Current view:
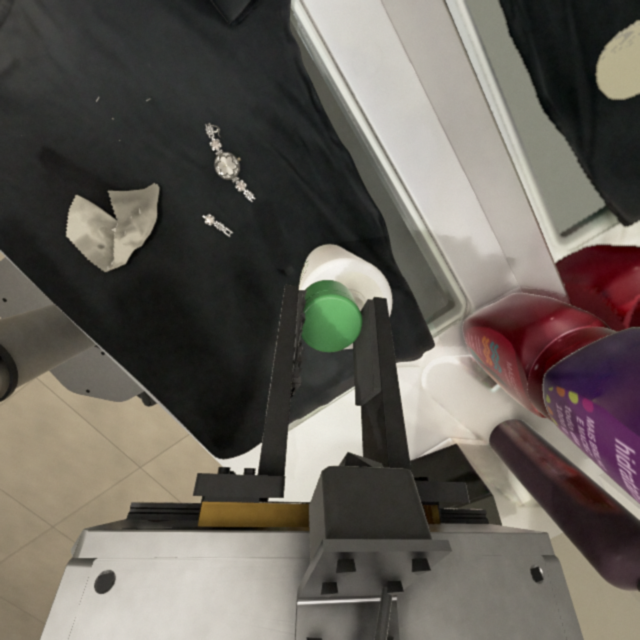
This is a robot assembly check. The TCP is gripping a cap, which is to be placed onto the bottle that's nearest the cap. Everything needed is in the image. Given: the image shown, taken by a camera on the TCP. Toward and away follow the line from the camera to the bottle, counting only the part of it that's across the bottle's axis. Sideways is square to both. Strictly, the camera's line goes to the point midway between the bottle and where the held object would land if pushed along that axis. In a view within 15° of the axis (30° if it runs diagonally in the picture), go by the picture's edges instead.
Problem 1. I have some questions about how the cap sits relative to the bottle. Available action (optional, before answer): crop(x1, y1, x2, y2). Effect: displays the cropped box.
crop(250, 200, 390, 340)
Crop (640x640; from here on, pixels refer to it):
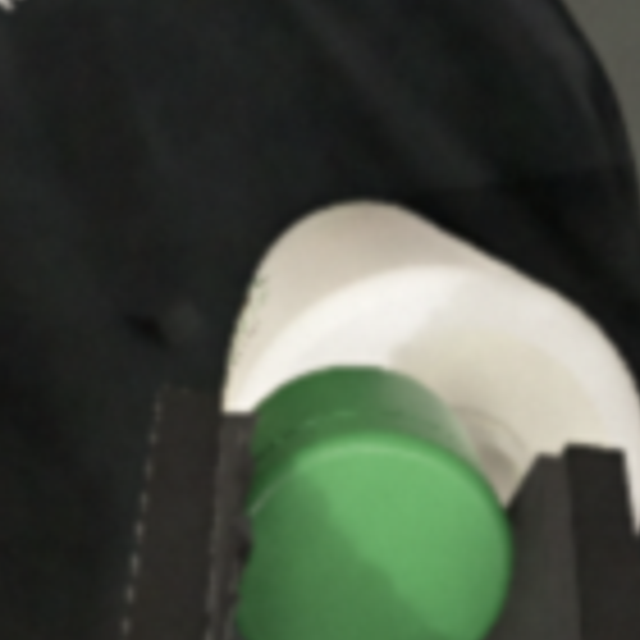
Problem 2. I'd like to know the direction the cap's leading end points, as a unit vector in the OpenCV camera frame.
[-0.07, -0.42, 0.90]
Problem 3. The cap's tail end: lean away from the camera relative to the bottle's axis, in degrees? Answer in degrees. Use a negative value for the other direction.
8
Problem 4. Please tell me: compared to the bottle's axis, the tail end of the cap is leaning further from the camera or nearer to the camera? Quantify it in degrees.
Further, 8°
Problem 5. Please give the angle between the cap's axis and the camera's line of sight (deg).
23°
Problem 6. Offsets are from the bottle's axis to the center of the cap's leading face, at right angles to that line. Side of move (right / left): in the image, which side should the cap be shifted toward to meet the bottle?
Right
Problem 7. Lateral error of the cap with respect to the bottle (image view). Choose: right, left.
Left
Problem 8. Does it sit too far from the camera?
No.
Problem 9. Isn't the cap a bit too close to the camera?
Yes
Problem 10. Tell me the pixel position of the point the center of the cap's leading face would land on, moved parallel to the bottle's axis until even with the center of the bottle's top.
(339, 456)
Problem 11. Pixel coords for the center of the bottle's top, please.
(455, 515)
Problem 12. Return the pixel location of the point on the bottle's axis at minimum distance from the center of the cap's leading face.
(475, 550)
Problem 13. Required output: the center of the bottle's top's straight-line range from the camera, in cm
18.8 cm
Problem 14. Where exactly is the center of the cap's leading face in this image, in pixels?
(348, 485)
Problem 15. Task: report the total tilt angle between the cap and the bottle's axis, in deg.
8°
